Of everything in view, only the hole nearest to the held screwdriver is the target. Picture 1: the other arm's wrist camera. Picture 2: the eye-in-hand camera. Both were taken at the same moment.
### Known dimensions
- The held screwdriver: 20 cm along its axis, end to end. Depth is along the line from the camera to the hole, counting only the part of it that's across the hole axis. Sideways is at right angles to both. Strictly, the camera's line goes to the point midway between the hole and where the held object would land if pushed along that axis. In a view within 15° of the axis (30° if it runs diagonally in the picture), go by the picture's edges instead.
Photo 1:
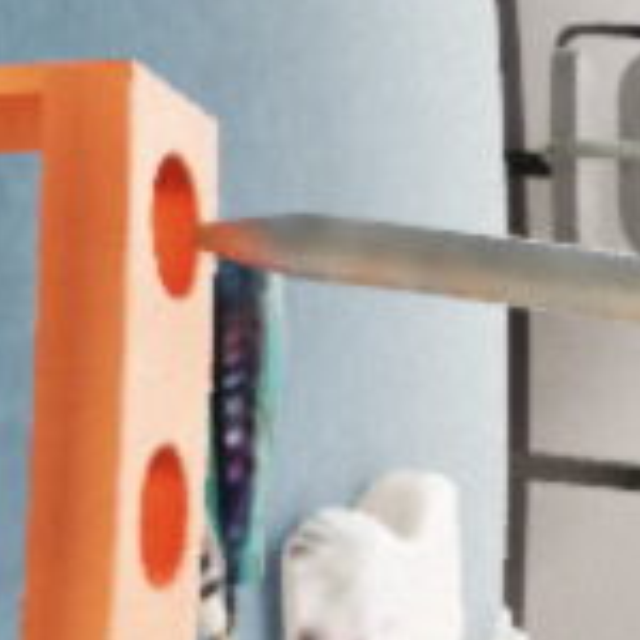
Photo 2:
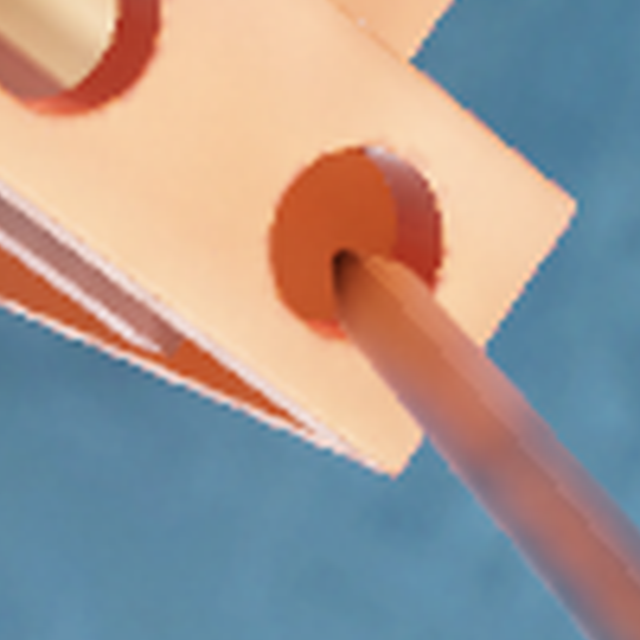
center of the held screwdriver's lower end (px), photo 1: x=192, y=235
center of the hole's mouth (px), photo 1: x=177, y=226
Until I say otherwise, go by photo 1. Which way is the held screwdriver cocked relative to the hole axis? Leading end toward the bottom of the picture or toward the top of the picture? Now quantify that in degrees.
up, 5°
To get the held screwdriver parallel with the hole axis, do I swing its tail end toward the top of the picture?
yes
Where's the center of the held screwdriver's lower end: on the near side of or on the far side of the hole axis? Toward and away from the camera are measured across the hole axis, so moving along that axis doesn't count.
far side
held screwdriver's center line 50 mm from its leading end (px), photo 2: x=580, y=543
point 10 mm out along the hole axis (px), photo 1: x=290, y=227
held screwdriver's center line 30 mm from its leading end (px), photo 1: x=541, y=275
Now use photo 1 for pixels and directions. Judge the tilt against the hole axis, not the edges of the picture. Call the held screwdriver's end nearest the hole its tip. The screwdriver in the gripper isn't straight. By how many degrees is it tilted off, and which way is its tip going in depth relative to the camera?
13°, tip toward the camera
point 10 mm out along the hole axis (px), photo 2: x=426, y=265
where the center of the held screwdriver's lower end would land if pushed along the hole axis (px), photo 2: x=339, y=260
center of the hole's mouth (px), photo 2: x=359, y=244
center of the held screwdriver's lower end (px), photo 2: x=344, y=262
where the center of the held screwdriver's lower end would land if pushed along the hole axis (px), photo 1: x=183, y=235
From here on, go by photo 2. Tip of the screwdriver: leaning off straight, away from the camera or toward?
Away
